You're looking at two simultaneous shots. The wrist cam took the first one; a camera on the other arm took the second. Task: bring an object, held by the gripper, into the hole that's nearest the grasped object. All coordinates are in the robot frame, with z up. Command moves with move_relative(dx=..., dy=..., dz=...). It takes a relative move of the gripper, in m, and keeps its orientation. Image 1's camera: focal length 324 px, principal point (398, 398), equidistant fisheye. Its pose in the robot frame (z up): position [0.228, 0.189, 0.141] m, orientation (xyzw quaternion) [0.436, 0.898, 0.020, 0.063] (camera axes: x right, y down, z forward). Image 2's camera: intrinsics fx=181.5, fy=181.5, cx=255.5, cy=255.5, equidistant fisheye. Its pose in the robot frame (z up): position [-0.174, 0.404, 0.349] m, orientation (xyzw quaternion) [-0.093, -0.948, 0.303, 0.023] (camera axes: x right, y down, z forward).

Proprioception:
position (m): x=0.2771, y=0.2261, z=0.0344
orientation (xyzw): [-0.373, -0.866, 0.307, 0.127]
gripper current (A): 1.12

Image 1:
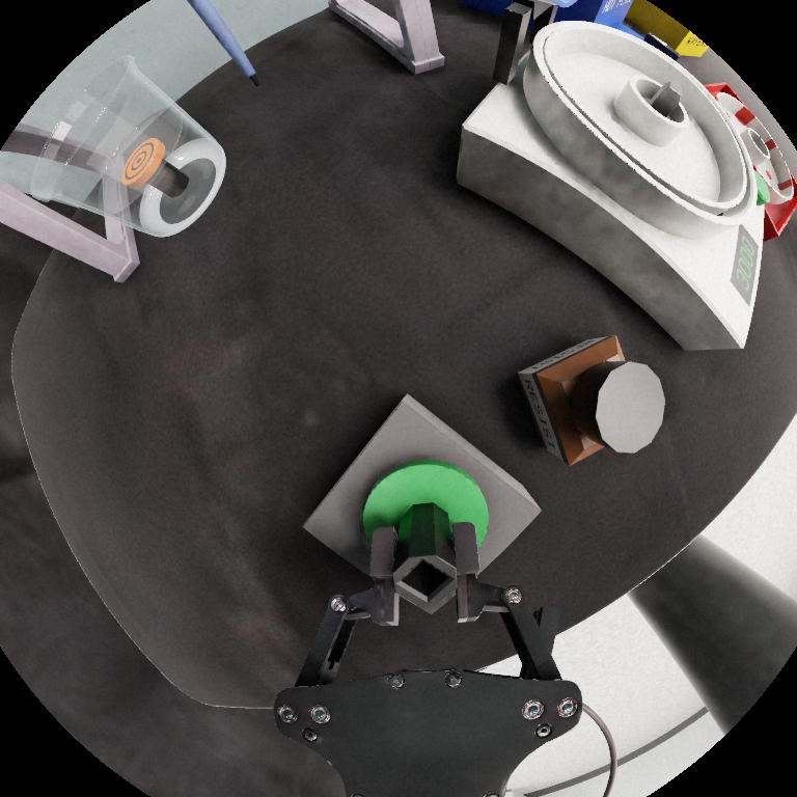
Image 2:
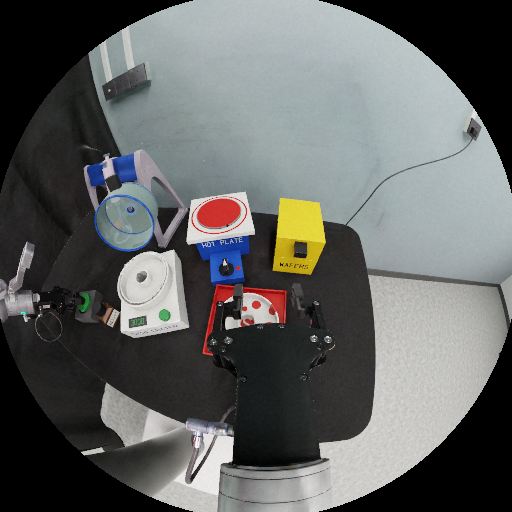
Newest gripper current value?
1.12 A
